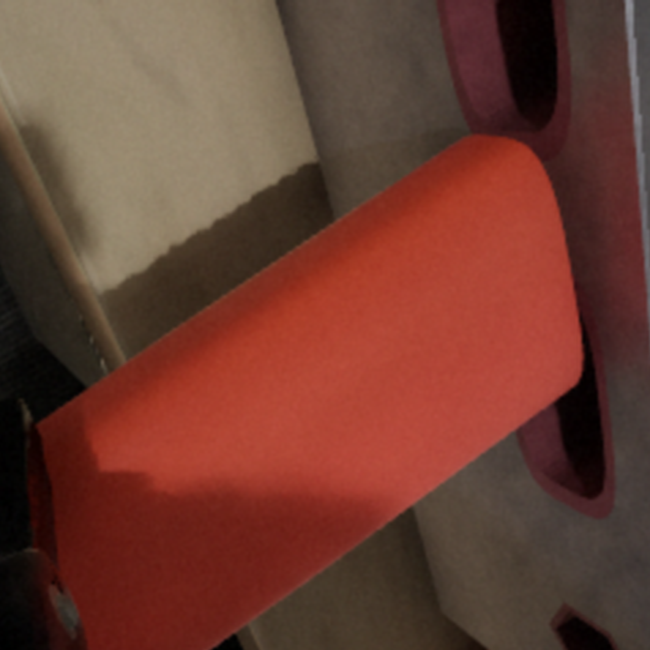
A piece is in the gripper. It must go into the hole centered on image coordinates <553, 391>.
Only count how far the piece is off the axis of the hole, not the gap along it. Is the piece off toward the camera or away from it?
toward
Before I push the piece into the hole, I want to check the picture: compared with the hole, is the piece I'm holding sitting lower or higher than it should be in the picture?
higher
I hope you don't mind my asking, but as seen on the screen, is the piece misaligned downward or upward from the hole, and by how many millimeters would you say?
Upward, 18.7 mm
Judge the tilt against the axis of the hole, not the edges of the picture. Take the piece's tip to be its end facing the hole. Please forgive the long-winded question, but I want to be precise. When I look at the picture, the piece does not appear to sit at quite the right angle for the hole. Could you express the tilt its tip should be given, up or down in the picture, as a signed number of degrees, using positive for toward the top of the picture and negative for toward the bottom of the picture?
-4.4°
